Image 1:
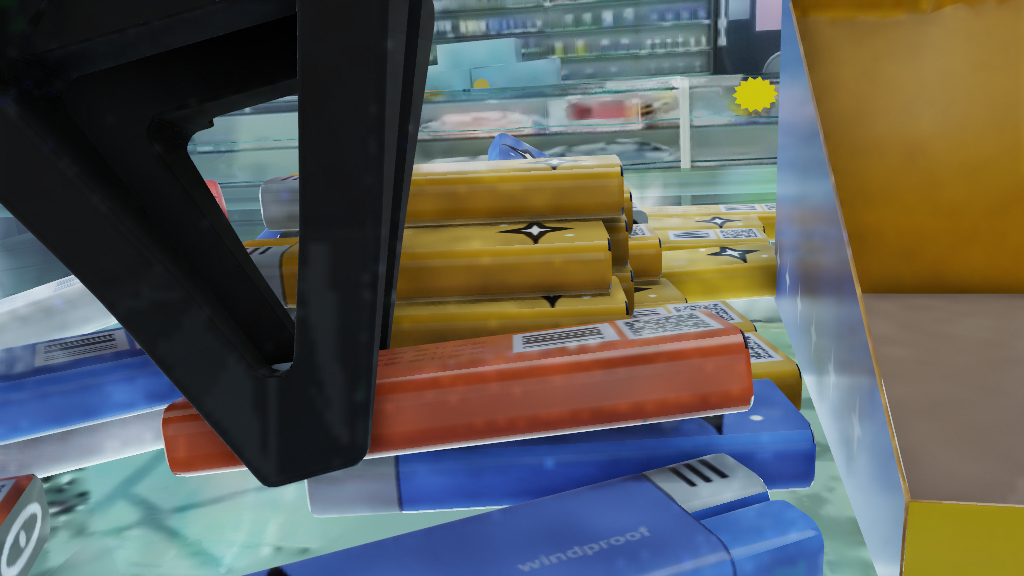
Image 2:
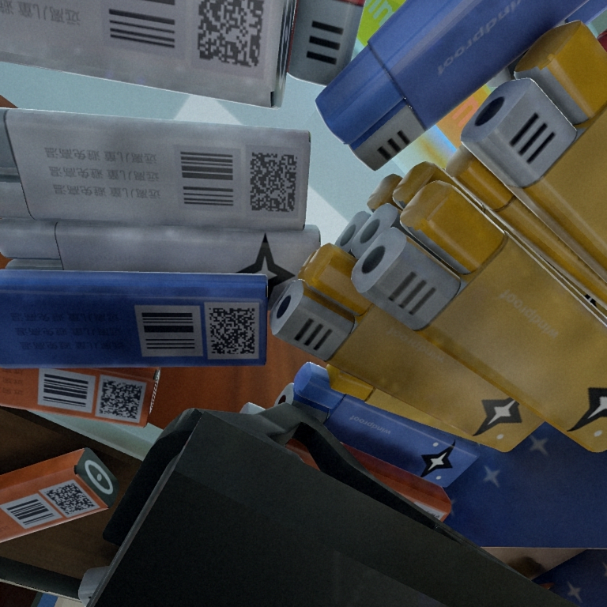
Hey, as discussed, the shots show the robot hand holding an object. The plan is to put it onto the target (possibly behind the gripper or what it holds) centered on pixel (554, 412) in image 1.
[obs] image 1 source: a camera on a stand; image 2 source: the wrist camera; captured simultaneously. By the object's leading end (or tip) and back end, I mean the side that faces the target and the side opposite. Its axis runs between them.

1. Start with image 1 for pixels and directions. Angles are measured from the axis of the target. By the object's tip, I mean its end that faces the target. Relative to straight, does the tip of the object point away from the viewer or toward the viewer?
toward

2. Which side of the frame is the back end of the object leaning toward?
Left

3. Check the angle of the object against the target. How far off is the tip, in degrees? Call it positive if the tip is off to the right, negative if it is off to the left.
+4°

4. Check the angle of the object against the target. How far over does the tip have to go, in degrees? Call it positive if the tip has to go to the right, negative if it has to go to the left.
-4°

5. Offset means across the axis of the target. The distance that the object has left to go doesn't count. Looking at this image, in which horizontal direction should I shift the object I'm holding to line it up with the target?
To the right.

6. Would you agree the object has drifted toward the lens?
Yes

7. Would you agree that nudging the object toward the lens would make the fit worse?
Yes
